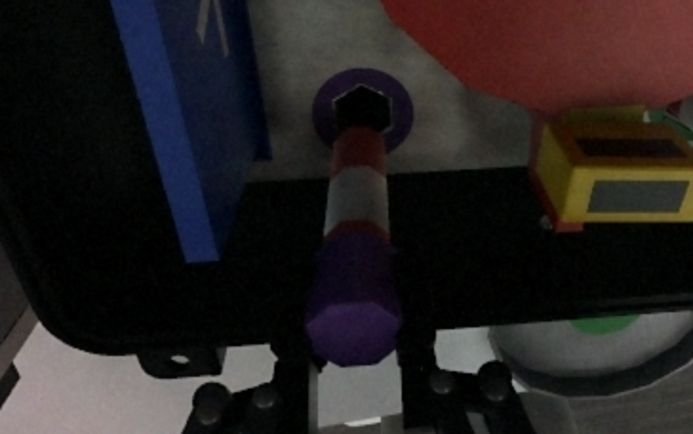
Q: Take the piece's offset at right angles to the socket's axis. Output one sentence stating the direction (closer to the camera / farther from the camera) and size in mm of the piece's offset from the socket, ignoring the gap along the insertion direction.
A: The piece is 6 mm farther from the camera.

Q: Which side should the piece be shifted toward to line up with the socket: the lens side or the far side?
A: the lens side
